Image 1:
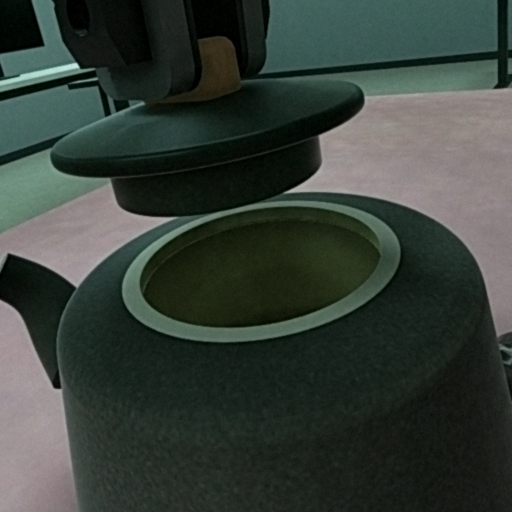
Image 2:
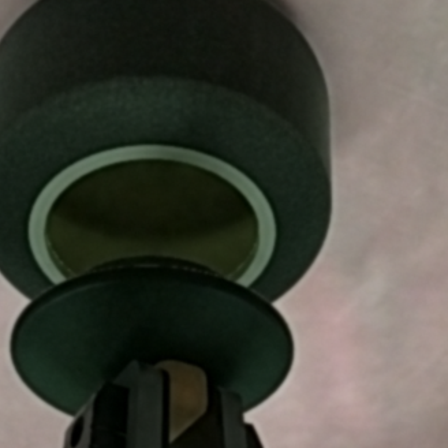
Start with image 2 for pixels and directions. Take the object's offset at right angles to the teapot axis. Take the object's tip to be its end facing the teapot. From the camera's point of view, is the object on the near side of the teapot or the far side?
The far side.
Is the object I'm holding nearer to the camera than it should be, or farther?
It's farther than it should be.
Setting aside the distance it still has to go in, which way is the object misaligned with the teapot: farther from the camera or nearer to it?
Farther
